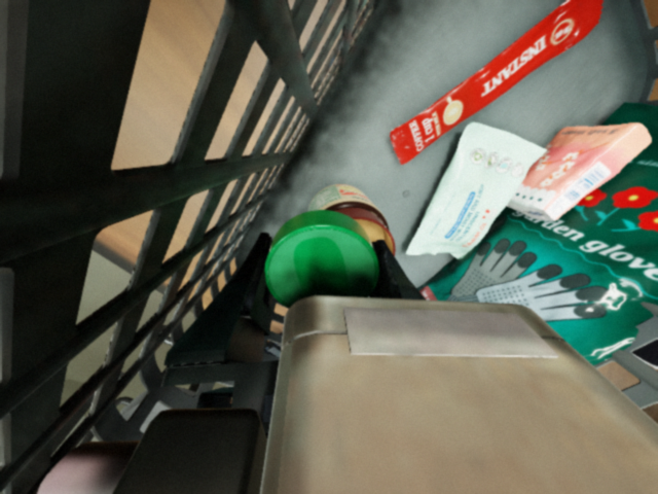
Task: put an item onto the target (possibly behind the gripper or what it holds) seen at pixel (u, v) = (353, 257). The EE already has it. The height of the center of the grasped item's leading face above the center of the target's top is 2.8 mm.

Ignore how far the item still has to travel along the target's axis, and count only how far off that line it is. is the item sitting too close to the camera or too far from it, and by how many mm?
too close to the camera, 7 mm

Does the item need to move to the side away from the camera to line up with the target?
Yes

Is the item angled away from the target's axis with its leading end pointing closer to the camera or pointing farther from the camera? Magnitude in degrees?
0 degrees

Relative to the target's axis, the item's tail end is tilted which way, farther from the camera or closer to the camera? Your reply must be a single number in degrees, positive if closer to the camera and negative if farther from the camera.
0

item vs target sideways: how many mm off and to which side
21 mm, left

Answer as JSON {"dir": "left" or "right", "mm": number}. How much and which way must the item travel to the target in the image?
{"dir": "right", "mm": 21}

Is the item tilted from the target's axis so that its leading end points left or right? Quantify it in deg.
2 degrees right

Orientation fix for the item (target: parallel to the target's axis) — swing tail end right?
Yes
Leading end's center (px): x=322, y=258
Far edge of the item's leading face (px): x=332, y=294
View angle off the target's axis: 34 degrees
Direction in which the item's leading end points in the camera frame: [-0.05, -0.50, 0.86]
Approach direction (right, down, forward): [-0.08, -0.49, 0.87]
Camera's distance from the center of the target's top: 14.2 cm
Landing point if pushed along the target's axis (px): x=321, y=255
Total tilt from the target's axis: 2 degrees
